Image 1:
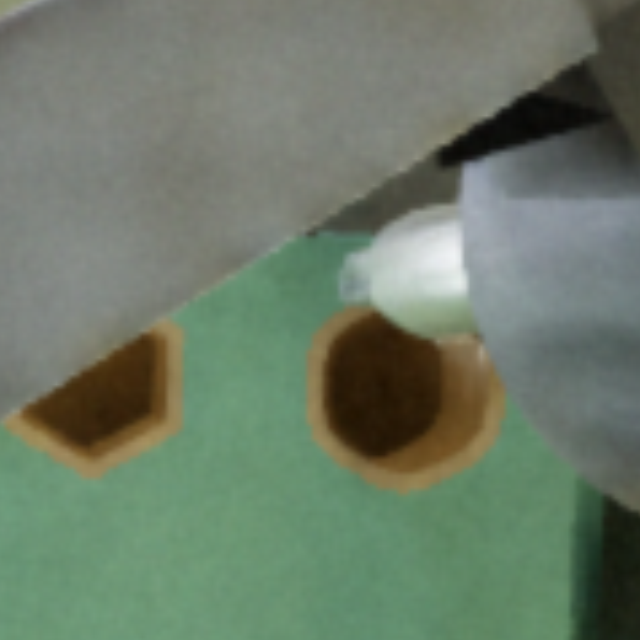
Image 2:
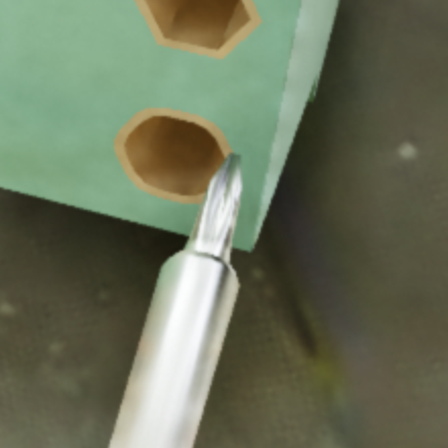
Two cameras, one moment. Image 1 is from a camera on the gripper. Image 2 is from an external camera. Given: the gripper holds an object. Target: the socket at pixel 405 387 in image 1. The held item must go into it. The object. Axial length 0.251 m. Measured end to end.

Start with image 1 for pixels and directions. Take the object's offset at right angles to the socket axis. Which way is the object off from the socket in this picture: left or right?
left
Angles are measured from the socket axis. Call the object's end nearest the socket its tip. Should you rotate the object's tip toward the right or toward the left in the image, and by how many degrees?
Toward the right, 13°
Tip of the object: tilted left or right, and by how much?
Left by 13°
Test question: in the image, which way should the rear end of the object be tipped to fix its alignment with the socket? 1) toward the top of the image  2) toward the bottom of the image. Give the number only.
2
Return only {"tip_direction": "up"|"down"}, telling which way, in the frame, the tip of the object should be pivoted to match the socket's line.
{"tip_direction": "up"}
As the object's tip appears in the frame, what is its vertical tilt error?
Tip tilted down
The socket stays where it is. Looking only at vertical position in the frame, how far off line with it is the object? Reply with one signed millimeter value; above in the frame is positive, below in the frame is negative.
+8.4 mm
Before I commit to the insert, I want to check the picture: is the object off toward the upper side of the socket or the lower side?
It's off toward the upper side in the picture.
